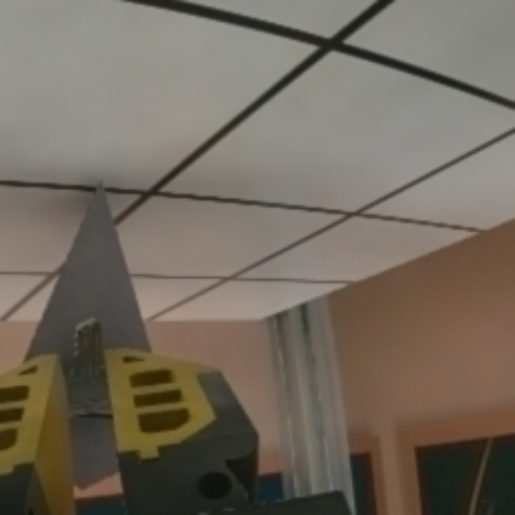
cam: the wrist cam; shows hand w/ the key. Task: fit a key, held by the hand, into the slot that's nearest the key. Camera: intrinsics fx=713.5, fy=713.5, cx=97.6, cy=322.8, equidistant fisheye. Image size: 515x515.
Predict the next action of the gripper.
Swing the key's tail end 19° toward the bottom of the picture, pivoting on its leading end. Turn it 14° clockwise, as seen from its tail end. Then slide it straight in.

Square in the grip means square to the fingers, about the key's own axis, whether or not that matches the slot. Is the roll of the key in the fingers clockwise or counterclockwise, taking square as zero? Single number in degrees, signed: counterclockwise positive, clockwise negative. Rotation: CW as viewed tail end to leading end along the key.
5
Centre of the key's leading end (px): (87, 410)
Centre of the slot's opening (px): (87, 410)
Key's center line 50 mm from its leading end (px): (86, 325)
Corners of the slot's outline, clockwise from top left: (44, 401), (131, 406), (130, 419), (43, 414)
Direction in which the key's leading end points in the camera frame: [-0.01, 0.51, 0.86]
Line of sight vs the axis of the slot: 5°
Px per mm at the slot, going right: 3.3

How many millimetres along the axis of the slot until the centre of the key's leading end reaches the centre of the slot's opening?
Can't tell exactly from nearly end-on: probably 1 to 24 mm. A side view would settle it.
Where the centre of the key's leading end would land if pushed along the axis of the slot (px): (87, 411)
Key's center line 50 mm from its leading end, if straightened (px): (90, 391)
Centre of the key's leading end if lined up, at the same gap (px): (87, 409)
